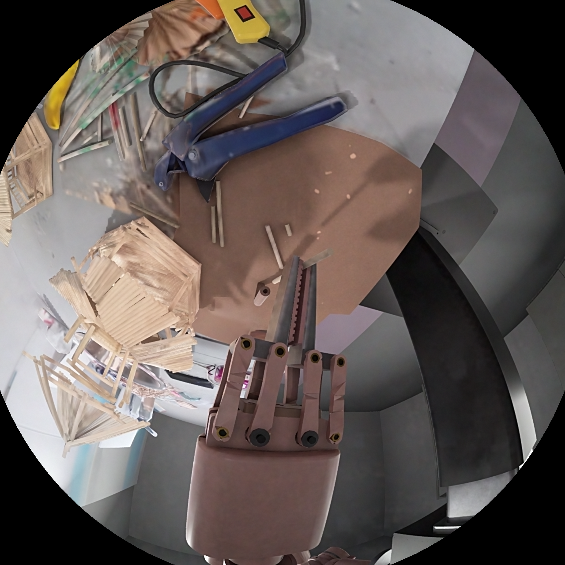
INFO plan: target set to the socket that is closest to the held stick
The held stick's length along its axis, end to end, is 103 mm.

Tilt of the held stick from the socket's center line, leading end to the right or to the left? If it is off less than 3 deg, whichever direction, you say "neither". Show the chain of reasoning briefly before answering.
Leading end at [274, 281]
50 mm back along its center line: [293, 271]
If it were straight, that would be at [288, 262]
The difference has a component of 5.2 px to the right
At about 1.25 px/mm, that's 5.2 / 1.25 = 4.2 mm
Its back end leans asin(4.2 / 50) = 5° that way, so its leading end points to the left
Answer: left
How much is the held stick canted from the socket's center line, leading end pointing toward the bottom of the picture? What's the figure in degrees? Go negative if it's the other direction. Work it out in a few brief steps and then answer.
Leading end at [274, 281]
50 mm back along its center line: [293, 271]
If it were straight, that would be at [288, 262]
The difference has a component of 8.0 px toward the bottom of the picture
At about 1.21 px/mm, that's 8.0 / 1.21 = 6.6 mm
Its back end leans asin(6.6 / 50) = 8° that way, so its leading end points toward the top of the picture
Answer: -8
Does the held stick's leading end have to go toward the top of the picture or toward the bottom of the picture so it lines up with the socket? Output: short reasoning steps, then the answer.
Leading end at [274, 281], socket at [265, 291]
Gap along the axis ≈ 12.8 mm
Pushed straight in, it lands at [271, 285]
Its miss has a component of 6.2 px toward the top of the picture
Scale that way ≈ 0.93 px/mm
Offset = 6.2 / 0.93 = 6.7 mm
Answer: down
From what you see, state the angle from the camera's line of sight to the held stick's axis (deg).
19 deg
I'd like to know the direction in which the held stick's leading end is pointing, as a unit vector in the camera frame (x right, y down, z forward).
[-0.33, 0.16, 0.93]
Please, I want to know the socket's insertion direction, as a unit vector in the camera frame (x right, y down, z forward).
[-0.25, 0.29, 0.92]
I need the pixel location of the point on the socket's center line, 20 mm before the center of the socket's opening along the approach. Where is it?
[268, 285]
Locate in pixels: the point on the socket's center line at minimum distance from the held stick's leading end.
[267, 287]
